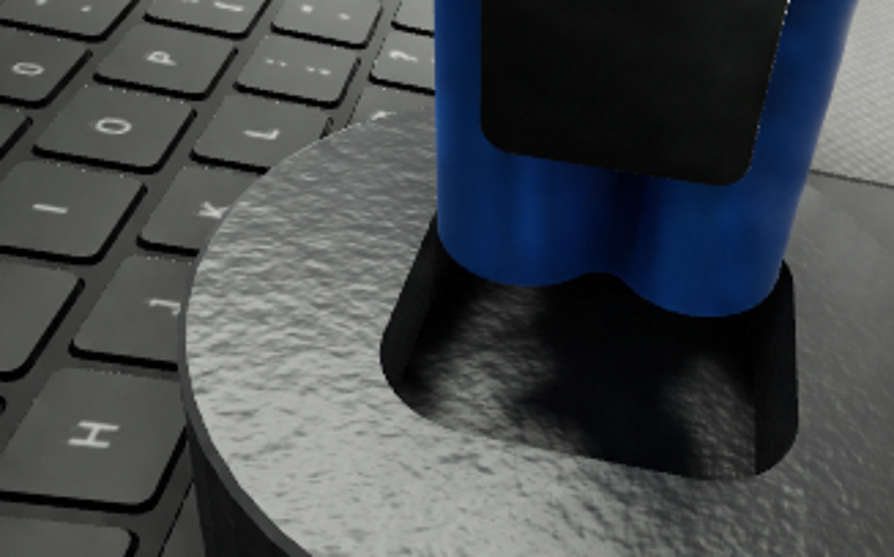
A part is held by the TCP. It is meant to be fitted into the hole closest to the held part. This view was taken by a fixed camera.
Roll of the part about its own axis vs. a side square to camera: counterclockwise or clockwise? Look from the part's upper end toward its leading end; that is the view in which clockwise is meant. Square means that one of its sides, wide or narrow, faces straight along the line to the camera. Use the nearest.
clockwise
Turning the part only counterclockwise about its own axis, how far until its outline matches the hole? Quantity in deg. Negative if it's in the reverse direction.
1
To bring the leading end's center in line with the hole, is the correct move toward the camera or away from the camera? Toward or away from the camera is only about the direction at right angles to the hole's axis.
toward
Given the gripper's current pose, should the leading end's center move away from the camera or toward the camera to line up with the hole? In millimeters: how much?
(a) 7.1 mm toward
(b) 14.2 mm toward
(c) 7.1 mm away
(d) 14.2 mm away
b
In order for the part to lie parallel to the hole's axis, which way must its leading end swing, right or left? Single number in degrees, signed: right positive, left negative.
-5
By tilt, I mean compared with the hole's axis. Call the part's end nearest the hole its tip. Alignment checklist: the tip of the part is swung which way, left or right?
right
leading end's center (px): (622, 195)
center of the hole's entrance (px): (609, 307)
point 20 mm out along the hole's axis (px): (649, 150)
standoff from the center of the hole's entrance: 3.9 mm
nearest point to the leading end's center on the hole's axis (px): (616, 279)
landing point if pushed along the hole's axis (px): (615, 222)
